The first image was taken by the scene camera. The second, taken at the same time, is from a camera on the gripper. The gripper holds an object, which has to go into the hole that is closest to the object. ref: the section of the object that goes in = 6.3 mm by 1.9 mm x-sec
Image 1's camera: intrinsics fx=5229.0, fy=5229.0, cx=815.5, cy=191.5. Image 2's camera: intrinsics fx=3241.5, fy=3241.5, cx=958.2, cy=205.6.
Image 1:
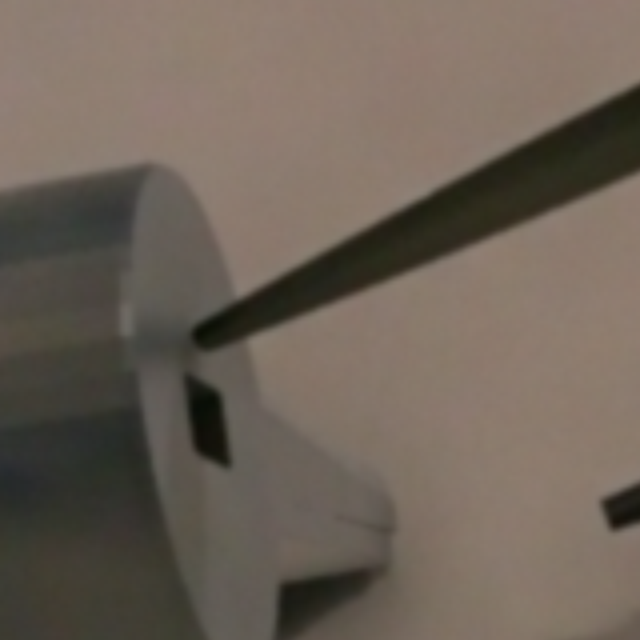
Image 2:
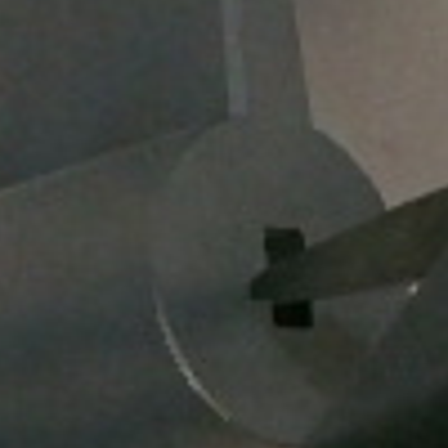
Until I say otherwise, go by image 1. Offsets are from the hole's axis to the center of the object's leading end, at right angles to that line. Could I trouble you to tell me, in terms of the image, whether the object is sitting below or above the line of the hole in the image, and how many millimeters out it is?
Above, 4.6 mm
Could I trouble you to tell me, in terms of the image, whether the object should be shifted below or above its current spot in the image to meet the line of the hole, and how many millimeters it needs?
Below, 4.6 mm
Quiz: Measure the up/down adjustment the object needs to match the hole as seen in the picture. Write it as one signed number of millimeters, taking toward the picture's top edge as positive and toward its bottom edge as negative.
-4.6 mm
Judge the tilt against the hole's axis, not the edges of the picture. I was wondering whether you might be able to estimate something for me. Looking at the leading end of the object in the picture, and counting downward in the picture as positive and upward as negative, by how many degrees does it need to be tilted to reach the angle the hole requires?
-15°
